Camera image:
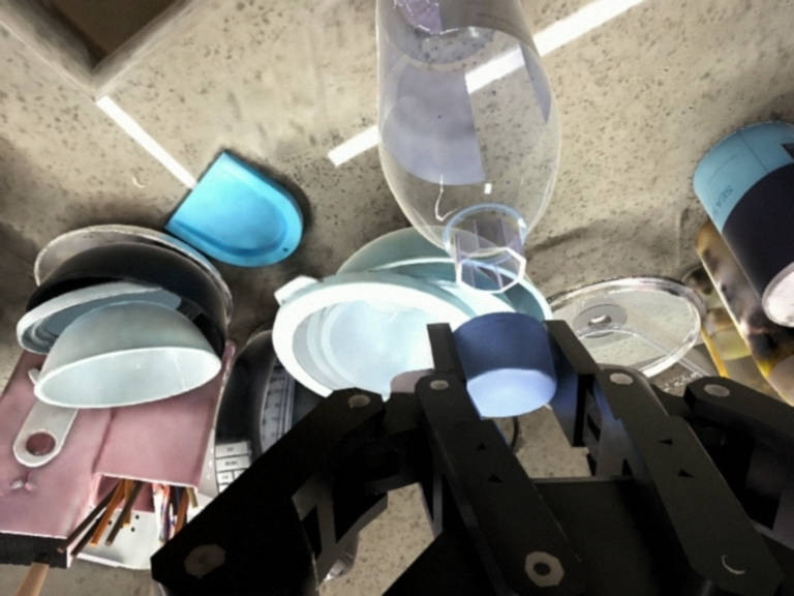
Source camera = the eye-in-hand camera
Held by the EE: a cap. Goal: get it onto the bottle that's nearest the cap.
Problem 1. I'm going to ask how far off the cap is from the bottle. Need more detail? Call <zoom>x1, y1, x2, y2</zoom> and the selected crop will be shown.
<zoom>380, 210, 630, 460</zoom>
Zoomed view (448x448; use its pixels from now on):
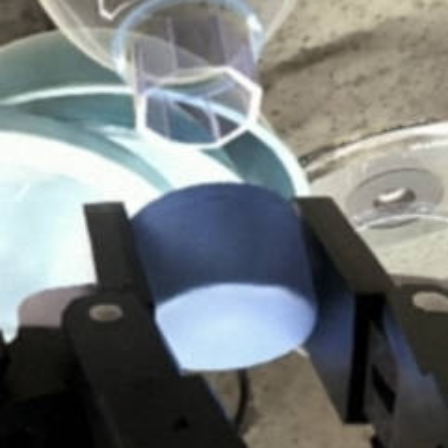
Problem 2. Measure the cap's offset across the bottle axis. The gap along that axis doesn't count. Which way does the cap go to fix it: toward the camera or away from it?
Away from the camera, 1.6 mm.
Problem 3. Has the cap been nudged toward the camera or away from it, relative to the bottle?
Toward it
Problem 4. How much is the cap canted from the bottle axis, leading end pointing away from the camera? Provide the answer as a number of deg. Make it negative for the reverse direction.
-1
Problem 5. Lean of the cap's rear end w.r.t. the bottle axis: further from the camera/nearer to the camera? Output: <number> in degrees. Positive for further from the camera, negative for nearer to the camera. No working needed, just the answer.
1
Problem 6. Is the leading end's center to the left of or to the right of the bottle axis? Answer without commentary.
left
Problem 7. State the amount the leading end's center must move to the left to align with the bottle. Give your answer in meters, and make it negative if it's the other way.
-0.0017
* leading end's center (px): (209, 234)
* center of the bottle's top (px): (198, 109)
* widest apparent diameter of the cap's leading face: 178 px
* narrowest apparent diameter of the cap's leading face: 98 px
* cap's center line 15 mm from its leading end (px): (221, 311)
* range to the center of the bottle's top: 19.0 cm
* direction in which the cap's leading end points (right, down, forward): [-0.02, -0.77, 0.63]
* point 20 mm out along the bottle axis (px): (212, 191)
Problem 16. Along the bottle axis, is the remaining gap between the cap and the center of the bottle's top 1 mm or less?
no
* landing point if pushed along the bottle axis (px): (188, 106)
